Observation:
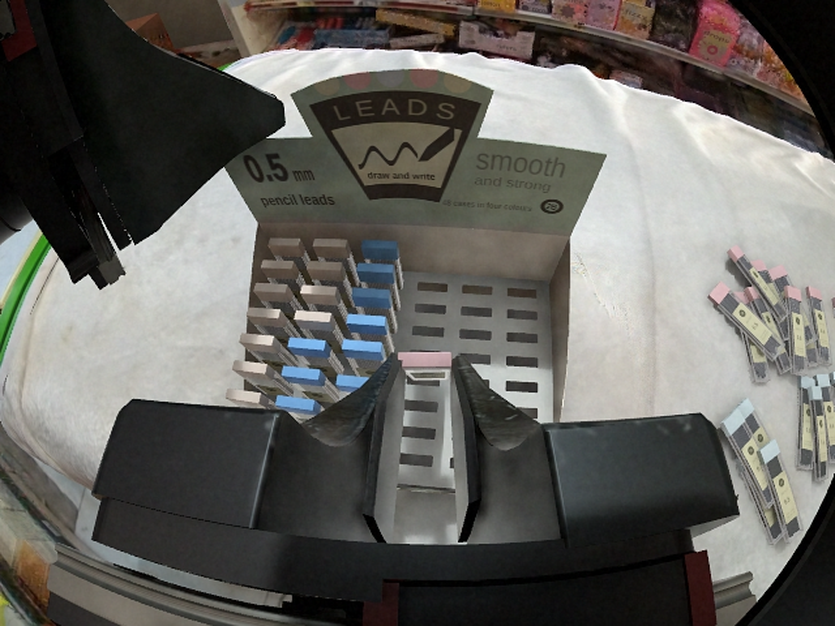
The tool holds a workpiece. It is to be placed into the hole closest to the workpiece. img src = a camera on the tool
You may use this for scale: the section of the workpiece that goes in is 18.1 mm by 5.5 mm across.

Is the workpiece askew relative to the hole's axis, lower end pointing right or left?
right

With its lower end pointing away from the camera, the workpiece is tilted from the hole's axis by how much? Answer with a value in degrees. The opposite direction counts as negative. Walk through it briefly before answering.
Lower end at (430, 375)
50 mm back along its center line: (427, 365)
If it were straight, that would be at (427, 337)
The difference has a component of 27.3 px toward the camera
At about 2.38 px/mm, that's 27.3 / 2.38 = 11.5 mm
Its rear end leans asin(11.5 / 50) = 13° that way, so its lower end points away from the camera
Answer: 13

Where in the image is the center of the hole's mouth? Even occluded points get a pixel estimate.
(423, 380)

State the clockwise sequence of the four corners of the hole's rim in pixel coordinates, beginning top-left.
(407, 373), (440, 376), (439, 387), (405, 384)

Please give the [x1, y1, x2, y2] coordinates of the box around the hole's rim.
[405, 373, 440, 387]

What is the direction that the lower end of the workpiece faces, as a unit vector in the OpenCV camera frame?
[0.06, 0.22, 0.97]

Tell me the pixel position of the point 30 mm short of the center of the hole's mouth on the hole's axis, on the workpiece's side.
(420, 361)

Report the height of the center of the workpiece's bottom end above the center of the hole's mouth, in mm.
8.1 mm

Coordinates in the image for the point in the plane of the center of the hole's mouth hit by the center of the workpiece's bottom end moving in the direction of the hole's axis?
(431, 379)

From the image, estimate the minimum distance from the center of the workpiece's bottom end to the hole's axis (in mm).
4.1 mm
